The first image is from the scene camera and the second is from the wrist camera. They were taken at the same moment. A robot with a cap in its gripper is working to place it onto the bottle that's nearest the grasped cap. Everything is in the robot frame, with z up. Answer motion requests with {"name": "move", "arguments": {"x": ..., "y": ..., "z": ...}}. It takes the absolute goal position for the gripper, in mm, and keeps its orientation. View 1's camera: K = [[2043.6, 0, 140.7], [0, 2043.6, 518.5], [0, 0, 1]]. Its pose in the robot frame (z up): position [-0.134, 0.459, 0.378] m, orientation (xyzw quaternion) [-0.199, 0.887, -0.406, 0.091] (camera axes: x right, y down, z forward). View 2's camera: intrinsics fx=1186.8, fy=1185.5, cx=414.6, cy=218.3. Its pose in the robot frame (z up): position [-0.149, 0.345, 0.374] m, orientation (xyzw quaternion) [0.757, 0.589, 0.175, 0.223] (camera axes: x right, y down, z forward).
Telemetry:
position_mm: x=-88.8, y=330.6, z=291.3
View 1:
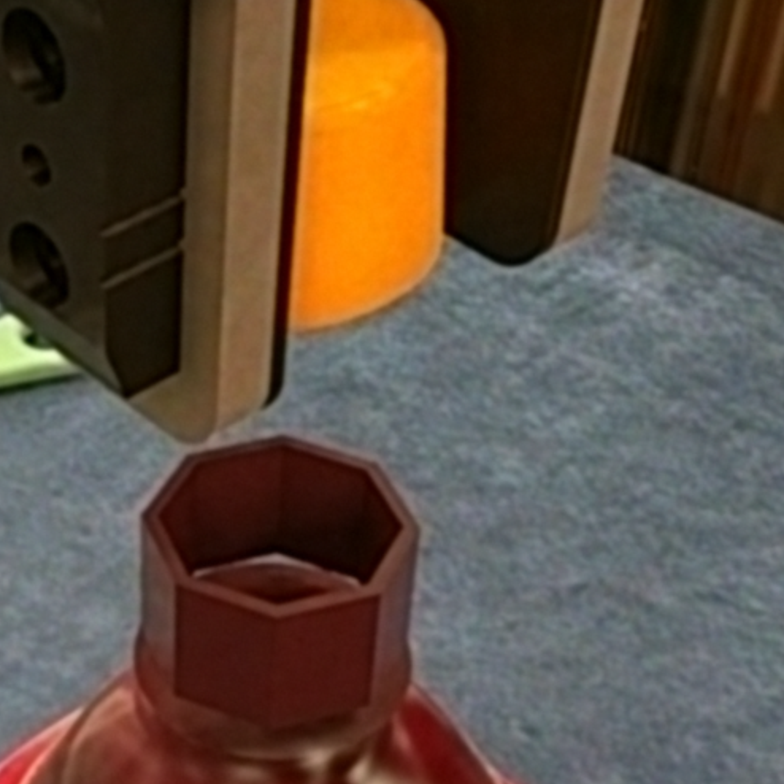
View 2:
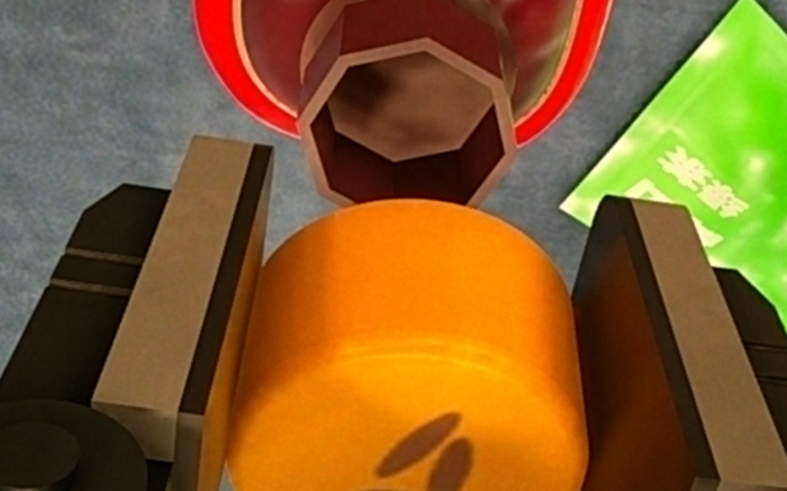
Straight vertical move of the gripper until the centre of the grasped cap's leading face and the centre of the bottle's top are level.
{"name": "move", "arguments": {"x": -88.8, "y": 330.6, "z": 262.8}}
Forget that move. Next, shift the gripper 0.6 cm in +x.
{"name": "move", "arguments": {"x": -82.8, "y": 330.6, "z": 291.3}}
